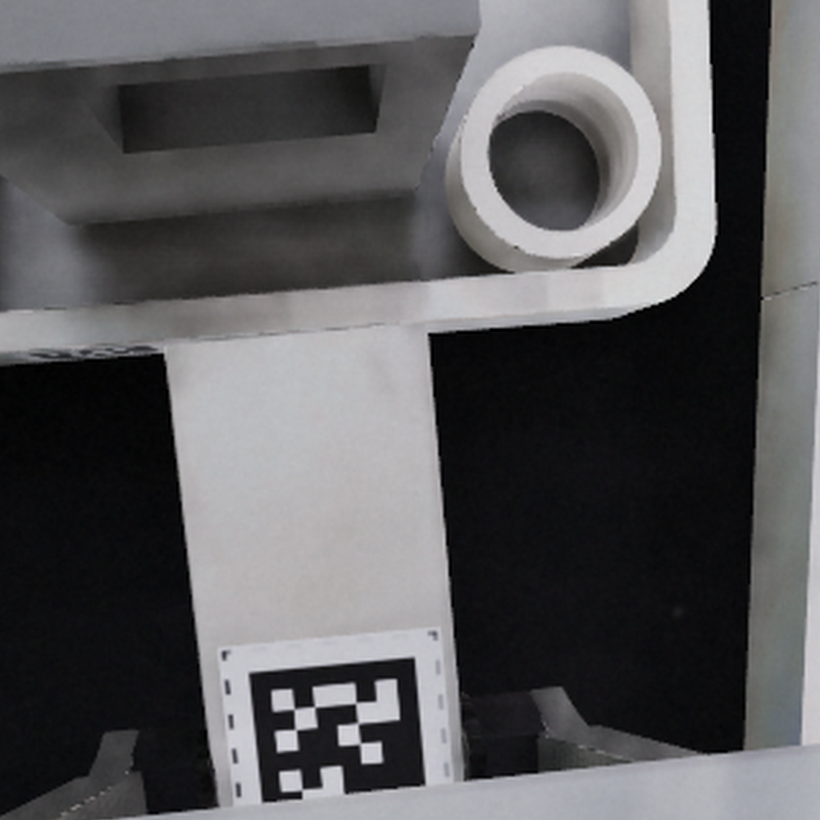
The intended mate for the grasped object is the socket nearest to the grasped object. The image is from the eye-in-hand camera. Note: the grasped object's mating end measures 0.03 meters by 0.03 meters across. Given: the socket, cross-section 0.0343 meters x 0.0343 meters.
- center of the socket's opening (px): [241, 113]
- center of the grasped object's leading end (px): [298, 343]
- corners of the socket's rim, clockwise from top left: [74, 88], [387, 63], [375, 132], [123, 153]
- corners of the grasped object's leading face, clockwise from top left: [163, 345], [427, 321], [410, 341], [191, 361]
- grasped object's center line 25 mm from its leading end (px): [318, 542]
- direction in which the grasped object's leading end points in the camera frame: [-0.09, -0.99, -0.13]
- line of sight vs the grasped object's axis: 85.7 degrees
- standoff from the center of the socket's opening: 28.3 mm
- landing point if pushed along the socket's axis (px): [275, 106]
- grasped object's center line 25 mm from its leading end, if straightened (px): [317, 542]

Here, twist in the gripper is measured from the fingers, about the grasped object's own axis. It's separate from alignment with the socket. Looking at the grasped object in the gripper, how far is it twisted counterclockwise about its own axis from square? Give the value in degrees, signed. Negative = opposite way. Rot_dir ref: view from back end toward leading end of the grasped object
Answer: +1.2

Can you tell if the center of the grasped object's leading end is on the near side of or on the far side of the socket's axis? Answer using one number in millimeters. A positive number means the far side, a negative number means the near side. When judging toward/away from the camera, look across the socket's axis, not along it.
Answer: -1.9

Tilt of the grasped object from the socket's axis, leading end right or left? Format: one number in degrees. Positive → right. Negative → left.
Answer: -0.1

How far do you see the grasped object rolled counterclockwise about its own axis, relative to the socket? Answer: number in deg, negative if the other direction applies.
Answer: -0.1

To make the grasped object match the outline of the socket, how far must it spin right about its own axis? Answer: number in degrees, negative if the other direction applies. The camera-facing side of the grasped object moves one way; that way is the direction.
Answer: -0.1

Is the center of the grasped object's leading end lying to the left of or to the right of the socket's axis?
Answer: right

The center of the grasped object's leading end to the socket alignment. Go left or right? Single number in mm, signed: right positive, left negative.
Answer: -4.2
